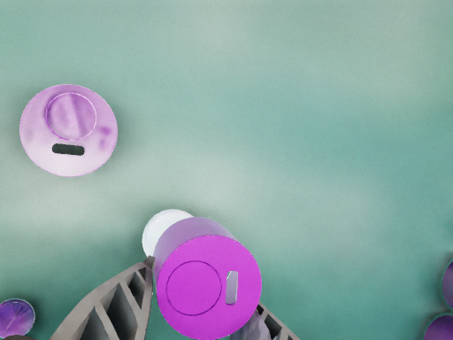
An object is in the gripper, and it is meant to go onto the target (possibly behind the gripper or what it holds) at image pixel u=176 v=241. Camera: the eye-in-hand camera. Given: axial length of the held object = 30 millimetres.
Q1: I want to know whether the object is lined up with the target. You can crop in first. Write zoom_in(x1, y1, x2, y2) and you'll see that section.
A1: zoom_in(120, 160, 290, 330)
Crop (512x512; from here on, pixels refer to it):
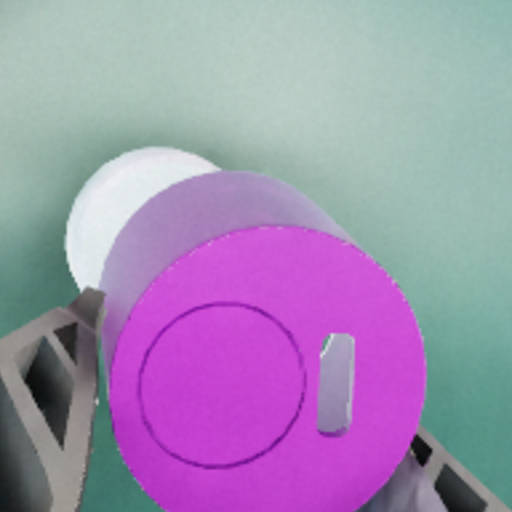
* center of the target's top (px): [168, 246]
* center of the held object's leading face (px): [226, 296]
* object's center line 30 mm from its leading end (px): [271, 385]
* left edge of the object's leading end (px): [97, 301]
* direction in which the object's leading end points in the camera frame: [-0.20, -0.05, 0.98]
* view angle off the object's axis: 16.2°
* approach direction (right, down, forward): [-0.33, -0.02, 0.94]
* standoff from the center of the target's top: 23.0 mm
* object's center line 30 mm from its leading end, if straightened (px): [318, 370]

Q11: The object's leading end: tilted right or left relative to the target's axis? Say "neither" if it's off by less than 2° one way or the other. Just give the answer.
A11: right

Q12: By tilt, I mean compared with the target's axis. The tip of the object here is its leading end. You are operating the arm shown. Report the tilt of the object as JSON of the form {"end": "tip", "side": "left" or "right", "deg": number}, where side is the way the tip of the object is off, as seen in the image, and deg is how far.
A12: {"end": "tip", "side": "right", "deg": 7.9}

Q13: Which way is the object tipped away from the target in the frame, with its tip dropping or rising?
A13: rising

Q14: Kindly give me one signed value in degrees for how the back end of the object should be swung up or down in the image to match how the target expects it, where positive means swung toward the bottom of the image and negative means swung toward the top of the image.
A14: -1.8°

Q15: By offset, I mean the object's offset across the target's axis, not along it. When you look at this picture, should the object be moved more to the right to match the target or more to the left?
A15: left

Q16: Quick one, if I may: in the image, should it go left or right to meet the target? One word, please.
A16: left

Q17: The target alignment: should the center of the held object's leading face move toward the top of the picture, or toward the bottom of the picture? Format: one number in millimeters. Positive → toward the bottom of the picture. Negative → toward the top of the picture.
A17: -1.4

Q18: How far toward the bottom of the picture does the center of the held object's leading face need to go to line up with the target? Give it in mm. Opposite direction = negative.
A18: -1.4
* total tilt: 8.1°
